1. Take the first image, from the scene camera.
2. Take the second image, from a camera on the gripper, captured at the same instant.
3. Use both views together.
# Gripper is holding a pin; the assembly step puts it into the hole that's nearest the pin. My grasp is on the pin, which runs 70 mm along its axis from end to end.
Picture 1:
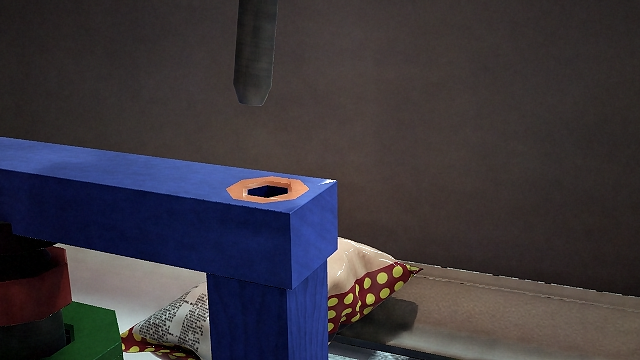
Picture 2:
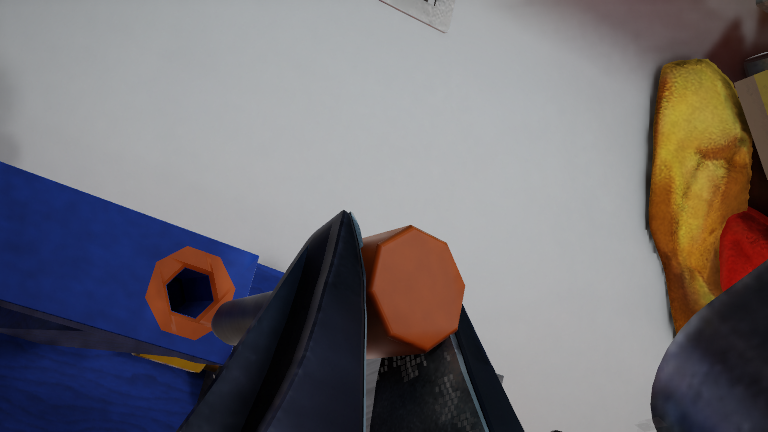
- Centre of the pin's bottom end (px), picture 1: (250, 104)
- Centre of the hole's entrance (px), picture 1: (267, 189)
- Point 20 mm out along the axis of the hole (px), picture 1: (265, 119)
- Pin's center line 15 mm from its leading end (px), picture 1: (255, 46)
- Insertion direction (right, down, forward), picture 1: [0.01, 0.95, 0.31]
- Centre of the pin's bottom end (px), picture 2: (223, 324)
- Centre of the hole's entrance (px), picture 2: (191, 293)
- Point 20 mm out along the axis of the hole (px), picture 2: (221, 290)
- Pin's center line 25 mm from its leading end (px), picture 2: (281, 313)
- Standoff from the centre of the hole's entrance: 26.1 mm
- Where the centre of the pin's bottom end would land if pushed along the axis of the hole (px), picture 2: (183, 324)
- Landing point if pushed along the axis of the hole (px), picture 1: (254, 197)

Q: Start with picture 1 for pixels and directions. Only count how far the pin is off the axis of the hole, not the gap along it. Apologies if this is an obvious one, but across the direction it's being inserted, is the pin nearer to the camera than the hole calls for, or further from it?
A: nearer

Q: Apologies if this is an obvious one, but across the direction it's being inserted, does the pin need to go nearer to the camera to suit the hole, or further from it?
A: further

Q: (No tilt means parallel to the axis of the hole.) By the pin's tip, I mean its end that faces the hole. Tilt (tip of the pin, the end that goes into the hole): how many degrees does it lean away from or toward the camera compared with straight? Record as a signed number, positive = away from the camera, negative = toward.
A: -4°

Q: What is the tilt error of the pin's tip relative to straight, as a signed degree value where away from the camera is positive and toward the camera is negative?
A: -4°

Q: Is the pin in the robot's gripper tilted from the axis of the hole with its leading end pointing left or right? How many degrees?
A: 7° left

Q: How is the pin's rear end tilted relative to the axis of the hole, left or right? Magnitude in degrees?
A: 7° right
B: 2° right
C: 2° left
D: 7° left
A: A

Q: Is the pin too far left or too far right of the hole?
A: left

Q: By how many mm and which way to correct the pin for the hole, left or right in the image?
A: 3.6 mm right

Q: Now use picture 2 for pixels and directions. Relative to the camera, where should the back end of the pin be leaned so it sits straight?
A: Toward the camera

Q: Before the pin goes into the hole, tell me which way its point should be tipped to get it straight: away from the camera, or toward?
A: Away
